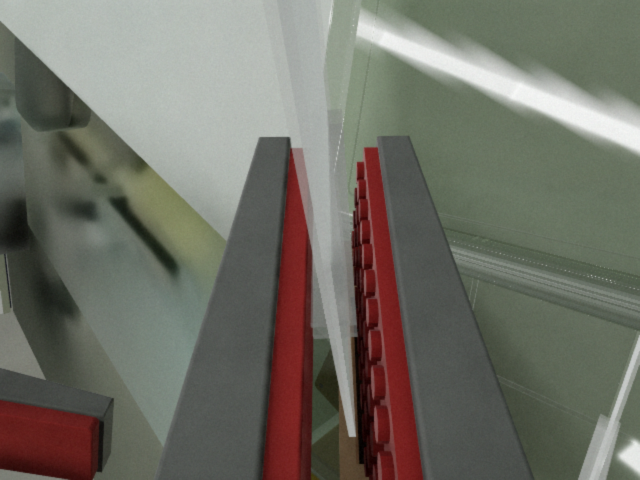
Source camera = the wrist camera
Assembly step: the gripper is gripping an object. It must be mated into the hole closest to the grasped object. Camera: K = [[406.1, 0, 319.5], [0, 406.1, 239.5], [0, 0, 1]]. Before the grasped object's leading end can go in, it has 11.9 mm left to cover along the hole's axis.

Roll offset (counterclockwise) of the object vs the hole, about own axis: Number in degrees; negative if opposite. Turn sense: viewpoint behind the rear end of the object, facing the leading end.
+1
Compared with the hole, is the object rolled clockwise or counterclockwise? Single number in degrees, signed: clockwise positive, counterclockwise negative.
-1
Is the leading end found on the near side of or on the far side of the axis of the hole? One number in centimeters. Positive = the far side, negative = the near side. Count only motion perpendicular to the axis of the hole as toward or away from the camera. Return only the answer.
+0.28
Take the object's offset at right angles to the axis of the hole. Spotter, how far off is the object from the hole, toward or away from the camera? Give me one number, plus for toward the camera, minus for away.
-2.8 mm
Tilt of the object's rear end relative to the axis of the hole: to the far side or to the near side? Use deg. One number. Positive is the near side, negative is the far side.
0
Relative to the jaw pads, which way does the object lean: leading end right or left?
Right
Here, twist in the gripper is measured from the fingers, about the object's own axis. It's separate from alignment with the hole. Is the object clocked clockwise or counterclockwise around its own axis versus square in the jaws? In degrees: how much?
Counterclockwise, 1 degree
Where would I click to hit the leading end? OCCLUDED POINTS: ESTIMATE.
(347, 343)
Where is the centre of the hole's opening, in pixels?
(357, 369)
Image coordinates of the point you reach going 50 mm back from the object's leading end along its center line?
(333, 223)
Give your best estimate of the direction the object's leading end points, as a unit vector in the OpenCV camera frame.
[0.11, 0.63, 0.77]
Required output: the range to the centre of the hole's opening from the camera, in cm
12.5 cm
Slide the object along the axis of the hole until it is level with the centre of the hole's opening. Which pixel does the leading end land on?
(350, 361)
